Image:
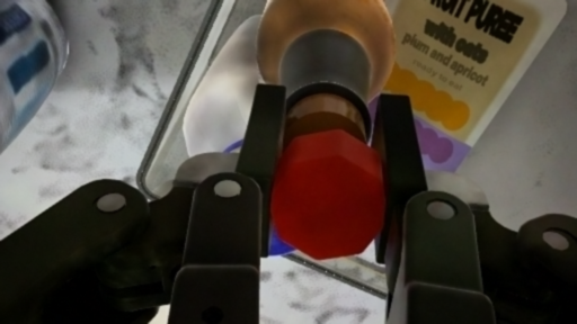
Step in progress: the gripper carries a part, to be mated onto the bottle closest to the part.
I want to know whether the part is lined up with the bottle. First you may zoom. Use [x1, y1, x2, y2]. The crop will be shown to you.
[230, 40, 430, 240]
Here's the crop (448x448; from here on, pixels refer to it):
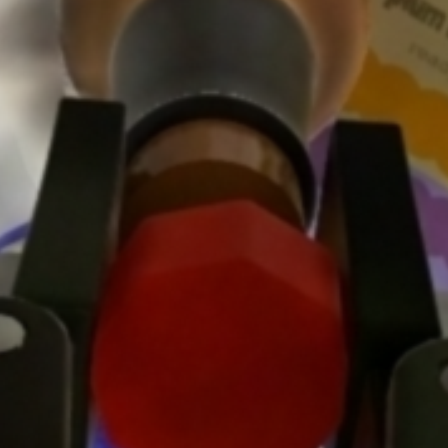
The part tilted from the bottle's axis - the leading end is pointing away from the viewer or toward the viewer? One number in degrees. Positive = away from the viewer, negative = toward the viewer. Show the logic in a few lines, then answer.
If it were straight, the part would be seen about 30° from end-on
It's seen about 26° from end-on
Its tail end leans 30 - 26 = 4° toward the viewer, so its leading end points away from the viewer
Answer: +4
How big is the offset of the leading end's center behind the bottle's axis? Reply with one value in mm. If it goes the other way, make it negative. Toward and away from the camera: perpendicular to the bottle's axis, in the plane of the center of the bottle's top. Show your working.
Leading end at (221, 317), bottle at (210, 247)
Gap along the axis ≈ 13.3 mm
Pushed straight on, it lands at (218, 252)
Its miss has a component of 5.3 px away from the viewer
Scale that way ≈ 8.48 px/mm
Offset = 5.3 / 8.48 = 0.6 mm
Answer: +0.6
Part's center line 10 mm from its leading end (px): (220, 366)
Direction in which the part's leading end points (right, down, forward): [0.07, -0.41, 0.91]
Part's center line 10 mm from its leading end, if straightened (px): (223, 373)
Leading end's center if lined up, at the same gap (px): (212, 311)
